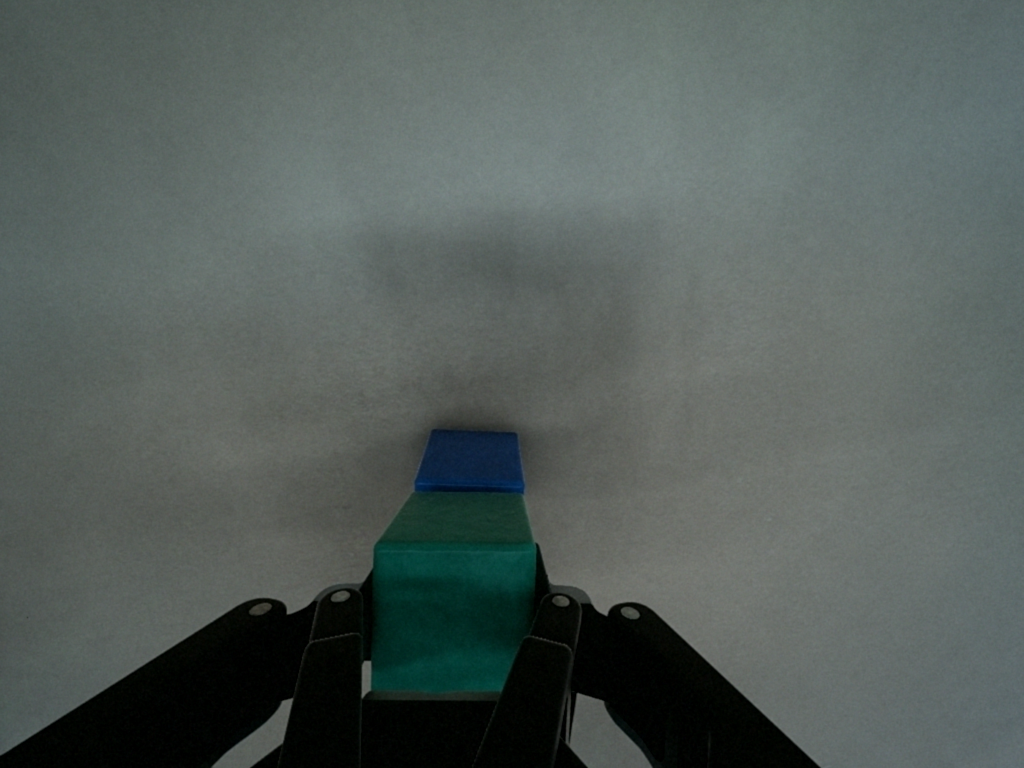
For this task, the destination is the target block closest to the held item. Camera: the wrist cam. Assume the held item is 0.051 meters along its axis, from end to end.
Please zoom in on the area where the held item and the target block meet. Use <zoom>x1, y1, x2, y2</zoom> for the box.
<zoom>330, 428, 670, 768</zoom>
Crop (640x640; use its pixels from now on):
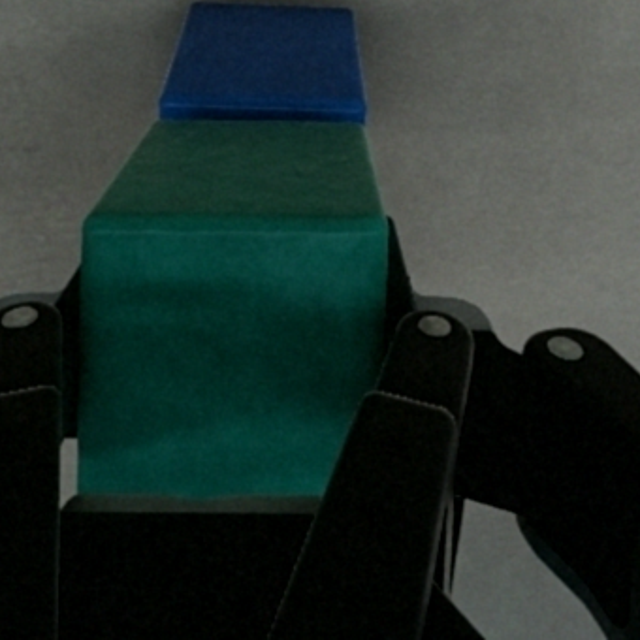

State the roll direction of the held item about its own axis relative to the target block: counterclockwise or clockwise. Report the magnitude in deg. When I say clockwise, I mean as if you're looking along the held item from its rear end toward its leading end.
2 deg counterclockwise

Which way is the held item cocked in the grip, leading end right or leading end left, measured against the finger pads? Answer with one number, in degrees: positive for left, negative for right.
0

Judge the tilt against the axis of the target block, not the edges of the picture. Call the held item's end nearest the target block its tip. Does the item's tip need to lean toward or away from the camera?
It needs to lean toward the camera.

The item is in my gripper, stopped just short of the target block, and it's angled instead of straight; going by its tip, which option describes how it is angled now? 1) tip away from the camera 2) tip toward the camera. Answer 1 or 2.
1

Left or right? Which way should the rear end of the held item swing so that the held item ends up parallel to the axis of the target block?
Right

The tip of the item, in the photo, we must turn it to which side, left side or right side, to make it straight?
left

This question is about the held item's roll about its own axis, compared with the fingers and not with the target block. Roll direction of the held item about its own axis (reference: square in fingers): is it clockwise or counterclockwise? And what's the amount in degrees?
1 deg counterclockwise

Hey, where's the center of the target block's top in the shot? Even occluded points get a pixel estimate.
[260, 184]

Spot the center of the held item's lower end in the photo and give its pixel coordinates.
[256, 223]

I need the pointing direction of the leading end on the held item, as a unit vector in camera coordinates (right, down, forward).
[-0.05, -0.03, 1.00]

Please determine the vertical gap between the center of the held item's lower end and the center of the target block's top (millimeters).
12

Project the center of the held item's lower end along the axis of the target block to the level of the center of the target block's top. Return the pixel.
[259, 185]

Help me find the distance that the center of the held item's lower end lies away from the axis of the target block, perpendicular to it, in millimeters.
0
